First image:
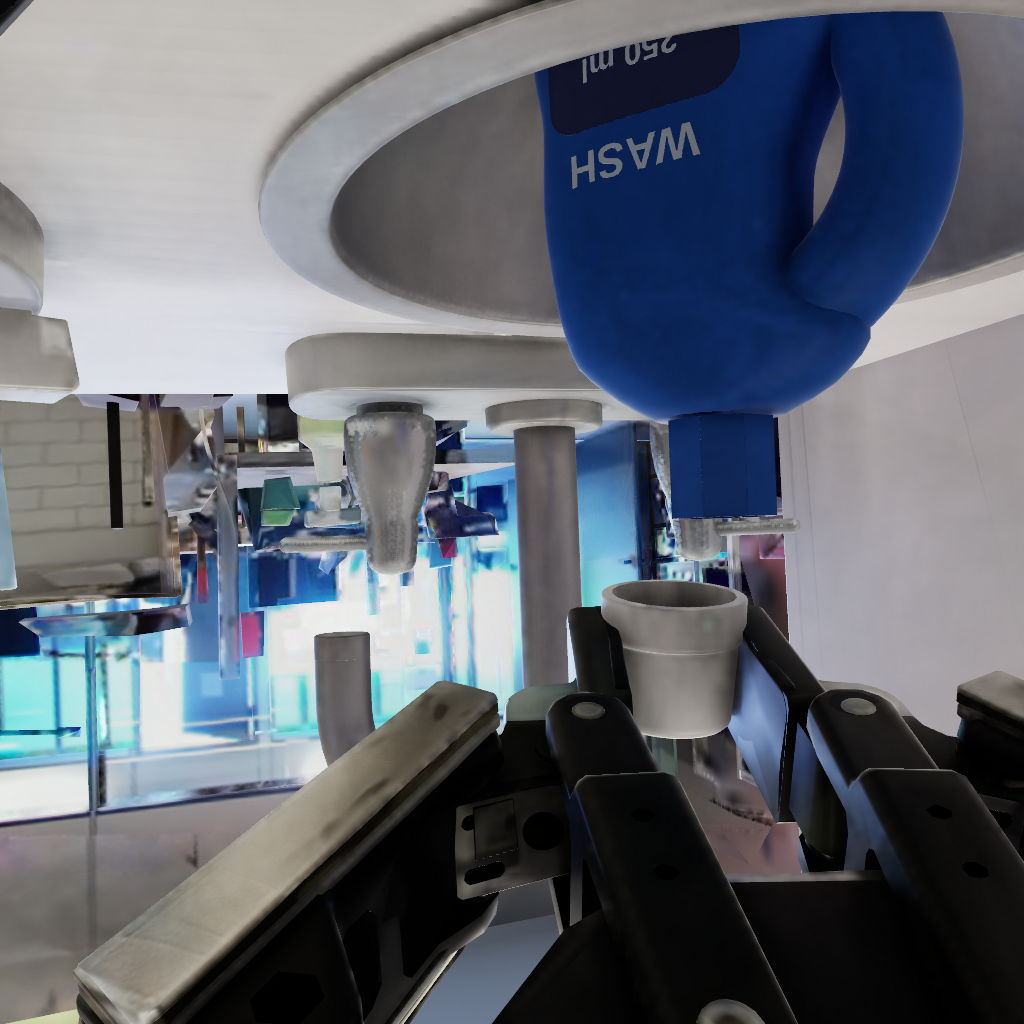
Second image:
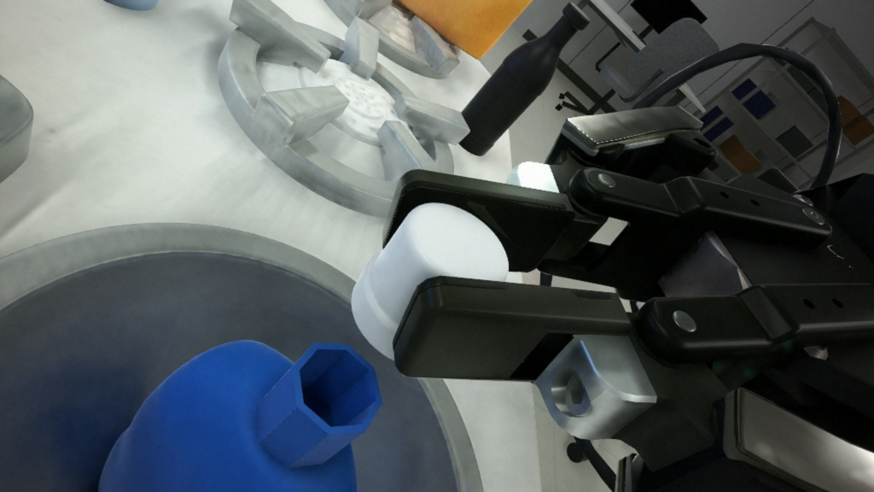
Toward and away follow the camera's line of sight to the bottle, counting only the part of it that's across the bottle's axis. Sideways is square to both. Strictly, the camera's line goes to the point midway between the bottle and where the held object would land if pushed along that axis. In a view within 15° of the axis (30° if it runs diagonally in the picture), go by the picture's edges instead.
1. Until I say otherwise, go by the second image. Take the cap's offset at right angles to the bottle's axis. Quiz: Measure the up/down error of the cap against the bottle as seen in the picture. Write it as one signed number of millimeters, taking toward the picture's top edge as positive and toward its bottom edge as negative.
+1.5 mm

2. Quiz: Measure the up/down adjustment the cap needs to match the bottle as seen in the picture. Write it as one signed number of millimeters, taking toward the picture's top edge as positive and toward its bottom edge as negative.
-1.5 mm

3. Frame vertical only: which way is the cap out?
Toward the top

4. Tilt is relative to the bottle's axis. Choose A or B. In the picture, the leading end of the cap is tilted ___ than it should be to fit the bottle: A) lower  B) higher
A

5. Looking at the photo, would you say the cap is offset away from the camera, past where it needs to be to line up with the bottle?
Yes

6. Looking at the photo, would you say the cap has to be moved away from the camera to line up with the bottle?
No

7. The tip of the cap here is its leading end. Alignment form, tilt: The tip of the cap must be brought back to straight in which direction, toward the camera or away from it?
The tip must be brought back 5° toward the camera.

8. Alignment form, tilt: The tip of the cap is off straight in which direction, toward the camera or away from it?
The tip is off straight by 5° away from the camera.
